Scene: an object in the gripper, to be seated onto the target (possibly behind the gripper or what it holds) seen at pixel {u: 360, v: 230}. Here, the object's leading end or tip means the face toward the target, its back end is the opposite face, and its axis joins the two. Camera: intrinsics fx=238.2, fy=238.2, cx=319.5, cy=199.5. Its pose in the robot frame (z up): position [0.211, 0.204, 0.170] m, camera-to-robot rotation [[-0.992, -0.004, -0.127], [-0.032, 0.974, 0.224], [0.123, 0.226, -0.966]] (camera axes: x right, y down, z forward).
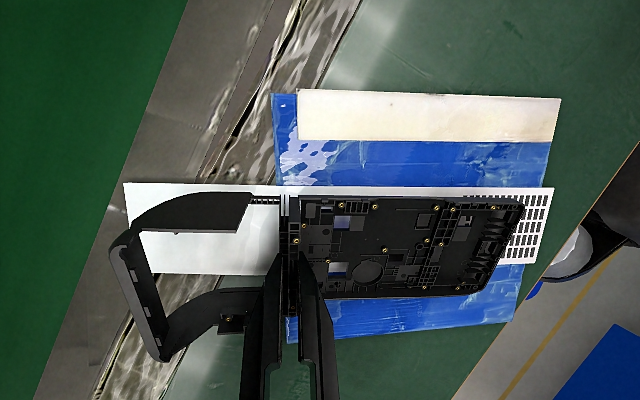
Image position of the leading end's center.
(359, 244)
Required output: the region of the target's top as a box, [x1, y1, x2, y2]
[120, 182, 554, 279]
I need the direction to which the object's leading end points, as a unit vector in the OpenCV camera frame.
[-0.11, -0.45, 0.89]
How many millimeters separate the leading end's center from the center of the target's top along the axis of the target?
19.3 mm
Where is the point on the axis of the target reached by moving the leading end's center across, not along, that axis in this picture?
(368, 240)
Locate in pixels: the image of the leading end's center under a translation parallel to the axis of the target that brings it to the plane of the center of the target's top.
(351, 234)
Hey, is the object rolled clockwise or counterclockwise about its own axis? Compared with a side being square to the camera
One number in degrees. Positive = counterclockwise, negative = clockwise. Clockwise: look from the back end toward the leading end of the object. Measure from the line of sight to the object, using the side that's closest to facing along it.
-26
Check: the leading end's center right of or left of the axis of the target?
left
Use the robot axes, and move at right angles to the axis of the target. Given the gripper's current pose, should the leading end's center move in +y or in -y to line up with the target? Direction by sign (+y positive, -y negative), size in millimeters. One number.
-2.8
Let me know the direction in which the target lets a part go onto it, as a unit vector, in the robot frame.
[0.00, 0.00, -1.00]
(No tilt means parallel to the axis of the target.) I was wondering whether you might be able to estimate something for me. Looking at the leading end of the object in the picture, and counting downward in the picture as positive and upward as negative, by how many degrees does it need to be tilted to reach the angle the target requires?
+14°
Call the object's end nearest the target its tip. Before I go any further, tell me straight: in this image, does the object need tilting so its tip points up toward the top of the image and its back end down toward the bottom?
No
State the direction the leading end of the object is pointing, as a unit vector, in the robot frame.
[-0.01, -0.24, -0.97]
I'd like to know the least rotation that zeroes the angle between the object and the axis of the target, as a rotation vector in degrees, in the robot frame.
[14, 0, 0]
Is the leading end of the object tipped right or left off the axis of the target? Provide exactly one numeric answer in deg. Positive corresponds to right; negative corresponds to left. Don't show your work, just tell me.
1
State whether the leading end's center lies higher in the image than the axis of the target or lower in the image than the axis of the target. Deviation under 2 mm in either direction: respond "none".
lower
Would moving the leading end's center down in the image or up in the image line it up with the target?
up
